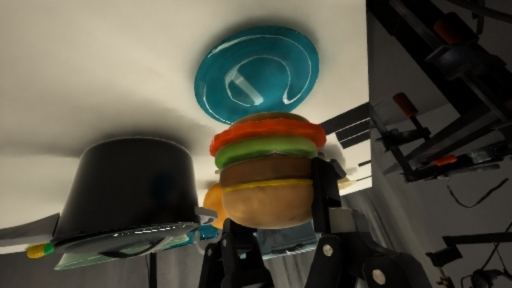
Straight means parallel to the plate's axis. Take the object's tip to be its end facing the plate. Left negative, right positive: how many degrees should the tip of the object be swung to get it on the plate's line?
-10°

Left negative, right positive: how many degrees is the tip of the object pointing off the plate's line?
10°

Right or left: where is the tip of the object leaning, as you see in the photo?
right

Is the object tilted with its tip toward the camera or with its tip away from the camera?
It's tilted 5° with its tip toward the camera.

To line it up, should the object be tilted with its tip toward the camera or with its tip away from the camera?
Tilt it 5° with its tip away from the camera.

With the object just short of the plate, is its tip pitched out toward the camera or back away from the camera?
Out toward the camera
